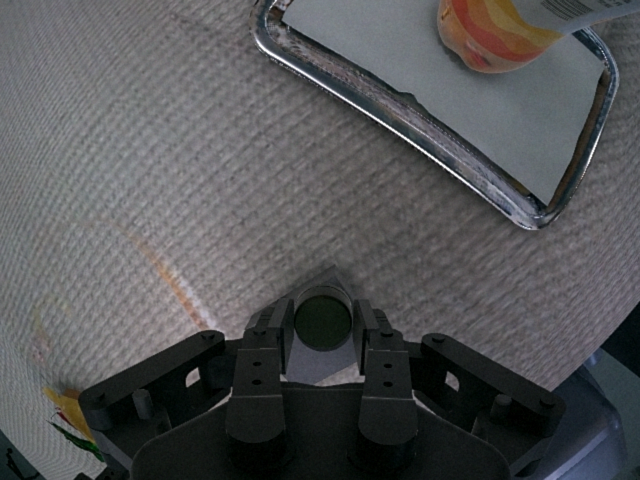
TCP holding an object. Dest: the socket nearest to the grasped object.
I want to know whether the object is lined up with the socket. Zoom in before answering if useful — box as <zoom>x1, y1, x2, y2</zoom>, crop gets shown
<zoom>250, 200, 420, 370</zoom>
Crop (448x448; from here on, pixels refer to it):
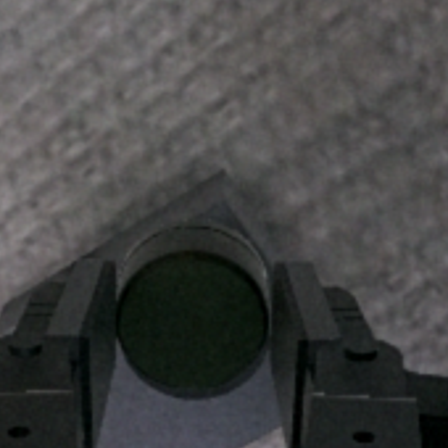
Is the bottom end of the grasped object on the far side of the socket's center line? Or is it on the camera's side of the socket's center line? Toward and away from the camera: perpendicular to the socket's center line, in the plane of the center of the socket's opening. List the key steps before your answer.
Leading end at [193, 288], socket at [194, 336]
Gap along the axis ≈ 15.8 mm
Pushed straight in, it lands at [194, 260]
Its miss has a component of 75.7 px towards the camera
Scale that way ≈ 3.86 px/mm
Offset = 75.7 / 3.86 = 19.6 mm
So: Camera's side
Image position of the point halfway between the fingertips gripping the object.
[193, 322]
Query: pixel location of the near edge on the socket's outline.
[197, 267]
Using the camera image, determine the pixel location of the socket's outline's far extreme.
[190, 400]
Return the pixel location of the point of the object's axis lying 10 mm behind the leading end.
[192, 308]
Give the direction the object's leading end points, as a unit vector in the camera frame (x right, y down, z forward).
[0.02, -0.20, 0.98]
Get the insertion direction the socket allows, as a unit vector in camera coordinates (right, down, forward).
[0.03, -0.20, 0.98]
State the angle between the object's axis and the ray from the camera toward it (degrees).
24
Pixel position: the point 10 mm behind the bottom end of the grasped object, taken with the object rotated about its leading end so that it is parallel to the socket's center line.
[192, 308]
